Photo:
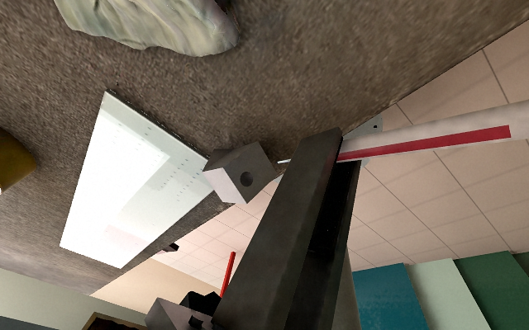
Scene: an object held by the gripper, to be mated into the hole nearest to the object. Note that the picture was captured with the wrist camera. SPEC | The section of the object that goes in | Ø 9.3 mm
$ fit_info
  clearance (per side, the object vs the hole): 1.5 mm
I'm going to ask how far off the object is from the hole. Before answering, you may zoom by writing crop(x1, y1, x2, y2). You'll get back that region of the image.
crop(220, 120, 320, 220)
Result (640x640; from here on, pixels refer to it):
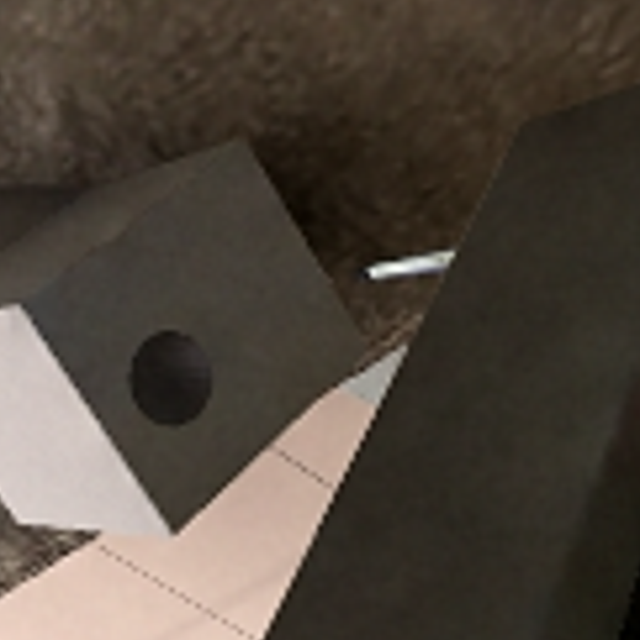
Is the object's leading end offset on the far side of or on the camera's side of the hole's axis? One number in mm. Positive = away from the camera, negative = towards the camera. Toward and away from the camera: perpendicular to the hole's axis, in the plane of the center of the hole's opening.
4.0
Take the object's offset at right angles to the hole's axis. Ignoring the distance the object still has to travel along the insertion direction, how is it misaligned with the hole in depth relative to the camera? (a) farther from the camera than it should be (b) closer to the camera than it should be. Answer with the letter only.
a
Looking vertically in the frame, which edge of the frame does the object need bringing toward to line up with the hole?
The bottom edge
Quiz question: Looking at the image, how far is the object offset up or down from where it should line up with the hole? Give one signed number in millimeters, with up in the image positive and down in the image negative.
+9.3 mm
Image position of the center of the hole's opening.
[171, 378]
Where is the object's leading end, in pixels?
[356, 275]
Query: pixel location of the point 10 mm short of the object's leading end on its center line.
[418, 264]
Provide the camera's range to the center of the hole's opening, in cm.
16.8 cm
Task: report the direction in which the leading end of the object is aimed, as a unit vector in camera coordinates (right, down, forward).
[-0.59, 0.10, 0.80]
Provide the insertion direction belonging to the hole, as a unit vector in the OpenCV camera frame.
[-0.59, 0.10, 0.80]
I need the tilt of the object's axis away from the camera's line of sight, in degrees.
40.2°
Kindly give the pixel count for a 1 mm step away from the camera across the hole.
6.7
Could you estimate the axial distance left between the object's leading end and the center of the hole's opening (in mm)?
34.5 mm
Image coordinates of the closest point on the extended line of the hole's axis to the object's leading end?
[339, 363]
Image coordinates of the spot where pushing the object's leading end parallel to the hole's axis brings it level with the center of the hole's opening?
[188, 304]
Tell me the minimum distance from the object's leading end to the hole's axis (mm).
10.1 mm
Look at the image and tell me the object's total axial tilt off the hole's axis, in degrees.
0.2°
